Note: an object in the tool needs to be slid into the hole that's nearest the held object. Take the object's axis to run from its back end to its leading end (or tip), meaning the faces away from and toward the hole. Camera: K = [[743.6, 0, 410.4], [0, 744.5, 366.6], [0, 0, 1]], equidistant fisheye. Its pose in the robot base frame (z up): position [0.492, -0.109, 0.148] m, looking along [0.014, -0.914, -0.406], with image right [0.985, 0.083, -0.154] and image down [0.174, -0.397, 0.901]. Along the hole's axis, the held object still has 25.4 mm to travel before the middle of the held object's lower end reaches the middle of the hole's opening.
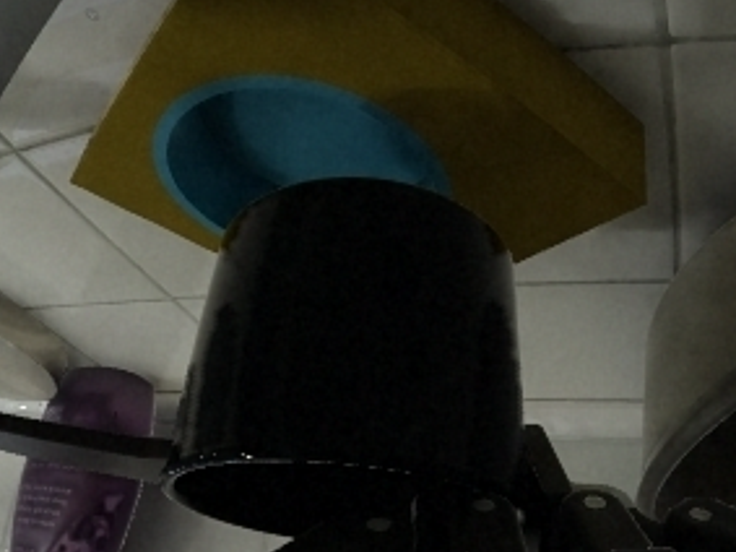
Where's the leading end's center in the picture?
(367, 261)

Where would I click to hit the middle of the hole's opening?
(298, 186)

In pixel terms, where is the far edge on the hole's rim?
(286, 255)

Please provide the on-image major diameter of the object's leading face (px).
283 px

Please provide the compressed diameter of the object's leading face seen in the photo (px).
153 px

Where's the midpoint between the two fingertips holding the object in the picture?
(498, 463)

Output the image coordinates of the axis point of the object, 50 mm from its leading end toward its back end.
(348, 461)

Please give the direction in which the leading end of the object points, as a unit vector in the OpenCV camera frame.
[0.06, -0.91, 0.41]

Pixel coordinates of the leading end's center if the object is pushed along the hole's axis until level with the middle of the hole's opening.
(385, 179)

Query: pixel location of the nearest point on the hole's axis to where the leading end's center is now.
(275, 264)

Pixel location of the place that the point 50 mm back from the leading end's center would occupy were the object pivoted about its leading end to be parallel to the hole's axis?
(326, 458)

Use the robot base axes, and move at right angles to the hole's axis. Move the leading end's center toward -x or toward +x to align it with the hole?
-x

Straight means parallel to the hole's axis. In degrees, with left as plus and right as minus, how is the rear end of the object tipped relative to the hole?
-5°

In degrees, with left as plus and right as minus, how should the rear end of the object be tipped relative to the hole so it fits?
+5°

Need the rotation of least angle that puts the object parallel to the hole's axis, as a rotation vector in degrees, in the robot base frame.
[1, -5, 0]

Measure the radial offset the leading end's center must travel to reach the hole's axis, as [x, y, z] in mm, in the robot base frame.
[-23.5, -9.1, 0.0]

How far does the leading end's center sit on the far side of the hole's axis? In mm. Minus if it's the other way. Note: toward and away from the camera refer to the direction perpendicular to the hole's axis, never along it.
-12.5

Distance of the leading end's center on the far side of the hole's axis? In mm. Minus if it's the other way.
-12.5

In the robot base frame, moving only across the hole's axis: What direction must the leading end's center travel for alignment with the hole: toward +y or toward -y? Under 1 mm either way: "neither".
-y
